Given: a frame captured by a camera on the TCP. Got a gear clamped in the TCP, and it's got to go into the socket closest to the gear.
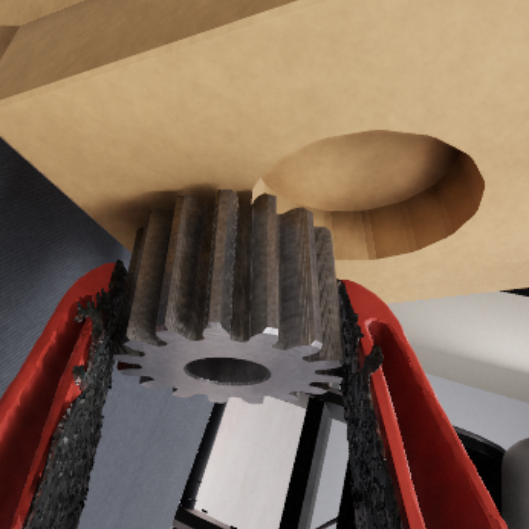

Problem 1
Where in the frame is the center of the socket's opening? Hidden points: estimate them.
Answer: (362, 206)

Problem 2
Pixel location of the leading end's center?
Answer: (234, 245)

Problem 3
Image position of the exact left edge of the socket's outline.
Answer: (250, 209)

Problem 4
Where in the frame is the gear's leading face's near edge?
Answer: (221, 186)

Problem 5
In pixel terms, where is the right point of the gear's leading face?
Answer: (334, 244)

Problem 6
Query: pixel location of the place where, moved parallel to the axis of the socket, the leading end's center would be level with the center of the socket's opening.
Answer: (235, 237)

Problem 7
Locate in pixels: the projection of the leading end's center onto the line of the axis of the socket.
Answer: (364, 215)

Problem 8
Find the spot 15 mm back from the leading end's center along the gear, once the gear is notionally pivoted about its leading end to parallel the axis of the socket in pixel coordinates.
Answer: (231, 314)

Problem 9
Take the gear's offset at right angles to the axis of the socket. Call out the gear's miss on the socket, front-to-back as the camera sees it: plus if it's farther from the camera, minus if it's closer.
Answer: +11 mm
